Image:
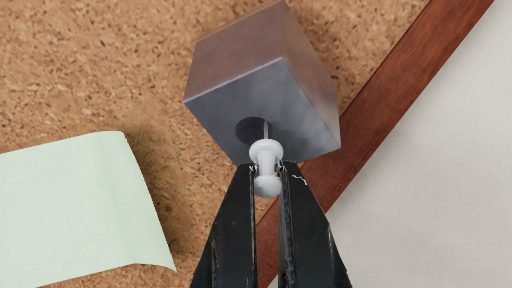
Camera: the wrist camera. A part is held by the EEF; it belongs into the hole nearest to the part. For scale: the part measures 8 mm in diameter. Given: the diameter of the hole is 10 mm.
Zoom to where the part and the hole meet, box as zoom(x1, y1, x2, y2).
zoom(200, 40, 380, 220)
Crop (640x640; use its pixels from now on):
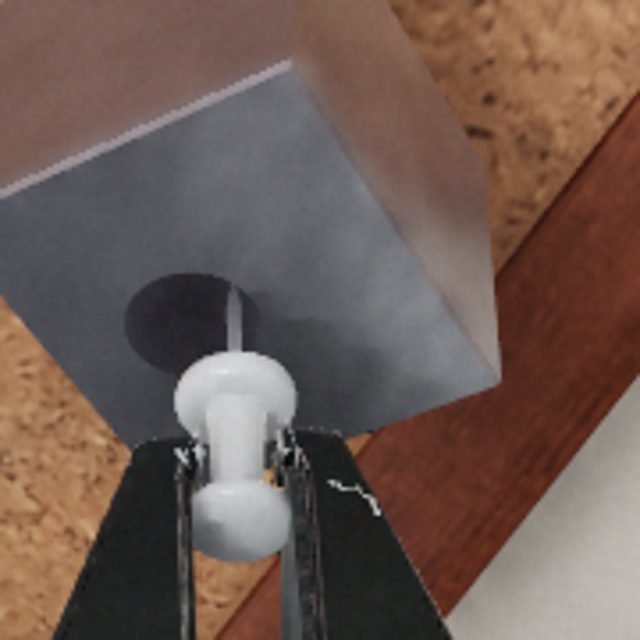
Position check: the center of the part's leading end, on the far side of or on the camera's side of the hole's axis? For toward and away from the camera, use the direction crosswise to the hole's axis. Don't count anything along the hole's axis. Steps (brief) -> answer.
Leading end at [233, 282], hole at [193, 326]
Gap along the axis ≈ 0.0 mm
Pushed straight in, it lands at [233, 281]
Its miss has a component of 47.5 px towards the camera
Scale that way ≈ 10.62 px/mm
Offset = 47.5 / 10.62 = 4.5 mm
=> camera's side
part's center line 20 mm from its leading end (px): [237, 488]
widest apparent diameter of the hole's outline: 139 px
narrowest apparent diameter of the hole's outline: 104 px
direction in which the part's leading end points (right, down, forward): [0.00, -0.68, 0.73]
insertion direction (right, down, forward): [0.05, -0.68, 0.73]
